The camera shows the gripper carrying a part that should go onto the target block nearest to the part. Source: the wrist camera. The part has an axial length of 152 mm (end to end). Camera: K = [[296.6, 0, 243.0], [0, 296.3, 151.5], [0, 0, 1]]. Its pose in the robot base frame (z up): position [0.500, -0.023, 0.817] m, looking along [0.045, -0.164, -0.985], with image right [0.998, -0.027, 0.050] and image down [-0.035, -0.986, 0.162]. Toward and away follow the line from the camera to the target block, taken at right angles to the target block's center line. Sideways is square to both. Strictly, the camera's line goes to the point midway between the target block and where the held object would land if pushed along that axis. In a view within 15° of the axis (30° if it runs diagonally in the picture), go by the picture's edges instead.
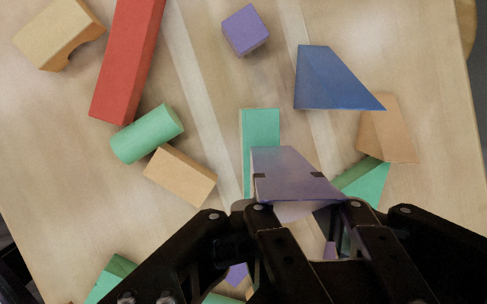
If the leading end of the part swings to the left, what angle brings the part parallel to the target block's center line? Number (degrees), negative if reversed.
0.9
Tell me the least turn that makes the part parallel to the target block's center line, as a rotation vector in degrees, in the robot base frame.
[-1, 1, 0]
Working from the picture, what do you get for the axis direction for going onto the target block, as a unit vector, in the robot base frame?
[0.00, 0.00, -1.00]
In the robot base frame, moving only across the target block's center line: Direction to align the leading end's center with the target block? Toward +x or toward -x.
-x
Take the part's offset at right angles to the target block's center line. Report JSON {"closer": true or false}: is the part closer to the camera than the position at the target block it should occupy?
{"closer": true}
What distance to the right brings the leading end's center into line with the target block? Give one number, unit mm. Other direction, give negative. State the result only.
-6.9
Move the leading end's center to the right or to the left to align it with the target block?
Left
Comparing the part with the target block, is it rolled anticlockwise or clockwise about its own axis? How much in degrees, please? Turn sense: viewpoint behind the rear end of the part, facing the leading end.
Clockwise, 1.3°
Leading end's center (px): [270, 185]
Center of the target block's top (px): [262, 185]
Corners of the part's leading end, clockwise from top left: [250, 145], [290, 145], [289, 222], [250, 223]
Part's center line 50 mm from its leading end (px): [278, 203]
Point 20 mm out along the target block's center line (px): [264, 190]
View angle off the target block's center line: 17.0°
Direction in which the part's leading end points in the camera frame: [-0.04, -0.17, 0.98]
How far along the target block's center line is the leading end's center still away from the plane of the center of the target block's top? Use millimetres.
Hard to tell from this far: probably 8 to 38 mm. A closer look would help.
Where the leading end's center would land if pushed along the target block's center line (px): [267, 180]
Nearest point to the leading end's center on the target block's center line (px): [264, 190]
